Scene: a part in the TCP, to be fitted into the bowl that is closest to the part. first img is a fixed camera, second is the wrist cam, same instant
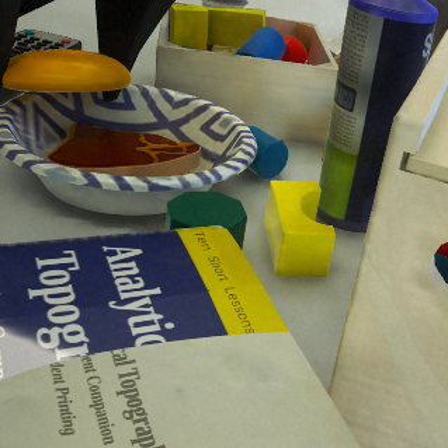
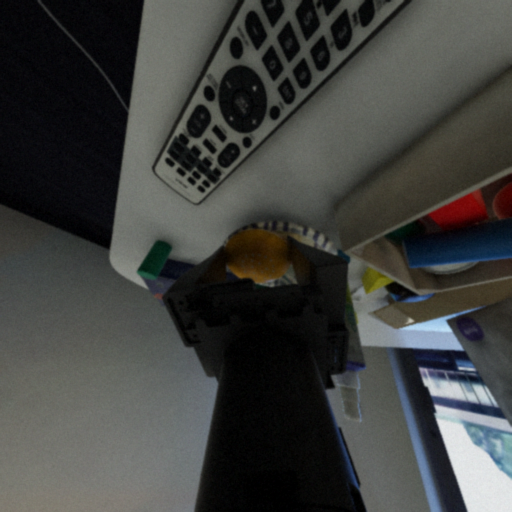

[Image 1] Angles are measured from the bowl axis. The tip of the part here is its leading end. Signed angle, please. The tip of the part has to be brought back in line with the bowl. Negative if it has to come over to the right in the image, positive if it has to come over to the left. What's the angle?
4°
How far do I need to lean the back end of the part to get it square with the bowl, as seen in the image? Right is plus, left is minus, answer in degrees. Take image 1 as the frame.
4°
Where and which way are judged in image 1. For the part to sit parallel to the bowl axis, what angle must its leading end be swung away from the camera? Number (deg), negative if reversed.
+15
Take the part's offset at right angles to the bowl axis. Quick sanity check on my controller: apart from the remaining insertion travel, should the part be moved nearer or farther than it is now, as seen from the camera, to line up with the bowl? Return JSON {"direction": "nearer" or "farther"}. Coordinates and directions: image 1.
{"direction": "nearer"}
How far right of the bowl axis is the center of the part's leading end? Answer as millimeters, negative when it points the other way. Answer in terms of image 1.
-35.8
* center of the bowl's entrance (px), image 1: (130, 125)
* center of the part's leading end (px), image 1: (66, 86)
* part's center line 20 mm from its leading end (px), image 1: (62, 52)
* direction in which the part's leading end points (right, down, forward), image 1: [-0.04, 0.94, 0.35]
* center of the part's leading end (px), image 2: (257, 255)
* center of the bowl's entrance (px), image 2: (275, 265)
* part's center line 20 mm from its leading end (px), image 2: (255, 267)
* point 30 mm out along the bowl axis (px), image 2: (274, 285)
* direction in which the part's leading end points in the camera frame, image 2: [0.10, -0.64, 0.76]
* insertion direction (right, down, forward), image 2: [0.14, -0.82, 0.56]
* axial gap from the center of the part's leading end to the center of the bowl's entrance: 12.2 mm
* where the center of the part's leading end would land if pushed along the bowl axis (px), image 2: (258, 246)
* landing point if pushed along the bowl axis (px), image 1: (67, 106)
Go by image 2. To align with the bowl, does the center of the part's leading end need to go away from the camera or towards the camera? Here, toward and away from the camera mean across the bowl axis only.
away
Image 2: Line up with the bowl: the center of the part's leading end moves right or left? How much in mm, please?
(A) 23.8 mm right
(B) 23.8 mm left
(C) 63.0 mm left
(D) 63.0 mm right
A
